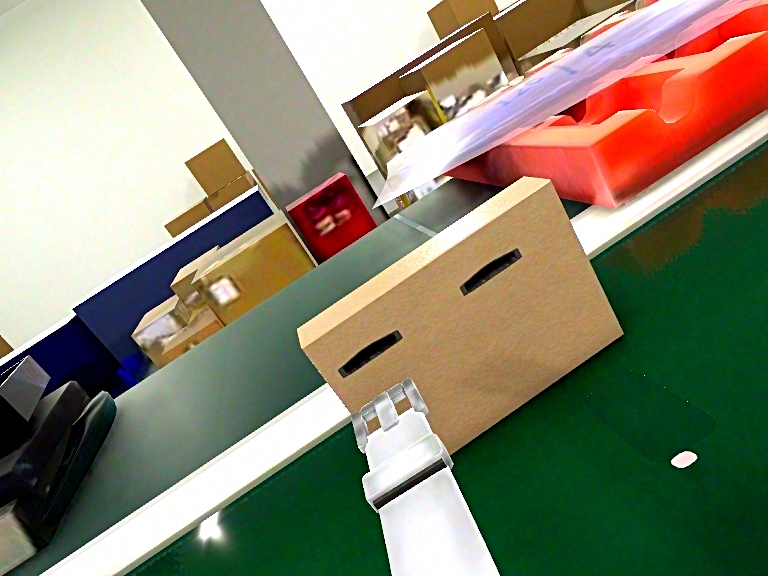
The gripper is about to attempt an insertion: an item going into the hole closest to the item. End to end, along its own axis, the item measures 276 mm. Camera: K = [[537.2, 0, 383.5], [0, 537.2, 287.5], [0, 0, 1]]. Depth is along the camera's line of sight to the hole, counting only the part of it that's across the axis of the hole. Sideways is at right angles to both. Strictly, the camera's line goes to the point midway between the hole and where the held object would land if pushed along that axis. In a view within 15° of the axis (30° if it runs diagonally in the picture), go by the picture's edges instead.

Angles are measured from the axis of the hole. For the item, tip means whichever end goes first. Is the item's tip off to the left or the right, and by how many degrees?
The right, 6°
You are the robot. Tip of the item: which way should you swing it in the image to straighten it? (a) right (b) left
b
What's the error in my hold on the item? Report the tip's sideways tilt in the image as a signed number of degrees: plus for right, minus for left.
6°
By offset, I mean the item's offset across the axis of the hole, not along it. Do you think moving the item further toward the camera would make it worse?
Yes
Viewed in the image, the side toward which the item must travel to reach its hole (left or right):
Right
